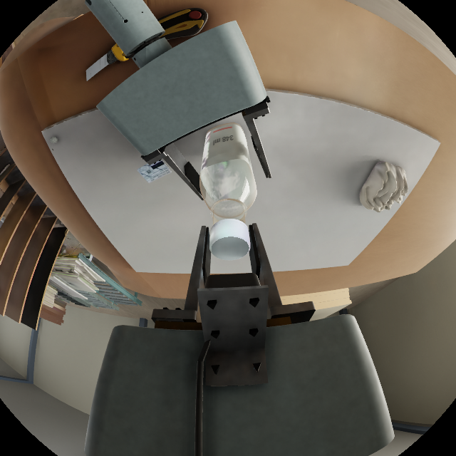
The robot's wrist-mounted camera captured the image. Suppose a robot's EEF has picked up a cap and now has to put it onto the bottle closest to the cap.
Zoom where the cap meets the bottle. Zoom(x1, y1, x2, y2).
zoom(190, 190, 290, 290)
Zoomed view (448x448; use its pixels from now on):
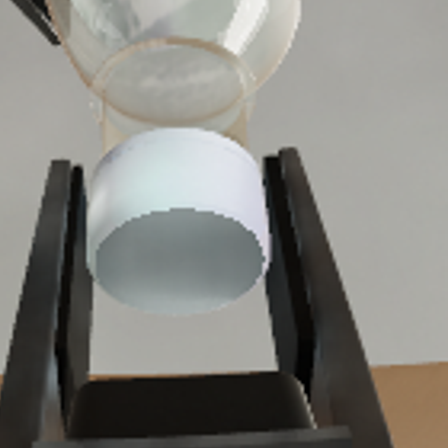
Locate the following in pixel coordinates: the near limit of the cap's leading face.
[174, 127]
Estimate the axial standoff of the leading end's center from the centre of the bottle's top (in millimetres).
6.7
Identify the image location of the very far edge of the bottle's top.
[176, 209]
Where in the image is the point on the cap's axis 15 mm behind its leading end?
[178, 244]
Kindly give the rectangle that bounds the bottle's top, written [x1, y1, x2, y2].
[101, 118, 249, 208]
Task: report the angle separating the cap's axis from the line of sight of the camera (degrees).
46.9
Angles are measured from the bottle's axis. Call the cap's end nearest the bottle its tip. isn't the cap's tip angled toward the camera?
no
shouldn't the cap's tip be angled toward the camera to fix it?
yes
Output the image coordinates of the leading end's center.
[176, 191]
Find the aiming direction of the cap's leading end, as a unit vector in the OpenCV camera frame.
[-0.03, -0.71, 0.70]
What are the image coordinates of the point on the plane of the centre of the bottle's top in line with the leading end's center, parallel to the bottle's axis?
[175, 166]
